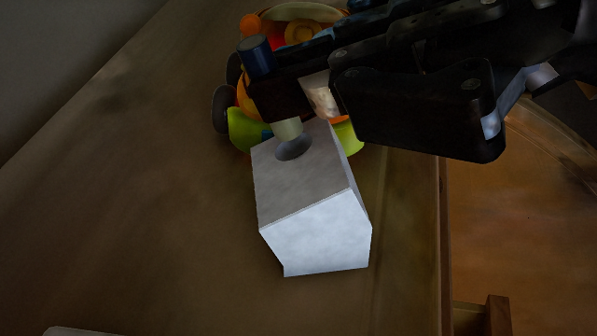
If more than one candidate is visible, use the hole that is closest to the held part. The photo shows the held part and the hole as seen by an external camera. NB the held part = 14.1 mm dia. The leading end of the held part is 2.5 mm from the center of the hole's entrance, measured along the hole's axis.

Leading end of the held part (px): (290, 134)
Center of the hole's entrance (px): (293, 146)
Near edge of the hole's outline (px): (299, 156)
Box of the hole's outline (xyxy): [274, 132, 312, 161]
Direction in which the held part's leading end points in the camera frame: [0.32, 0.73, 0.60]
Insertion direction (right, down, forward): [0.43, 0.72, 0.55]
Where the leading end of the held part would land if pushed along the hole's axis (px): (292, 138)
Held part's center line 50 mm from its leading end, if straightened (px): (239, 45)
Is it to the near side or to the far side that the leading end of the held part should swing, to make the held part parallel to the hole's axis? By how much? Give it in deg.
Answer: Near side, 4 degrees
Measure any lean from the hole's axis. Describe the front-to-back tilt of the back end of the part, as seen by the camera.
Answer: Leaning toward the camera
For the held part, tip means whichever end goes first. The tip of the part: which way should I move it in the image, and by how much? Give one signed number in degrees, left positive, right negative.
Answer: -6°
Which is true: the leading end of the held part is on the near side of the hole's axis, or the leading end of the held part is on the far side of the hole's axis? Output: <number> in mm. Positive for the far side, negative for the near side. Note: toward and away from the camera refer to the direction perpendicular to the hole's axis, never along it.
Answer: 6.9
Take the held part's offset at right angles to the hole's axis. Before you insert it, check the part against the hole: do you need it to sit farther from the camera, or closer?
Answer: Closer
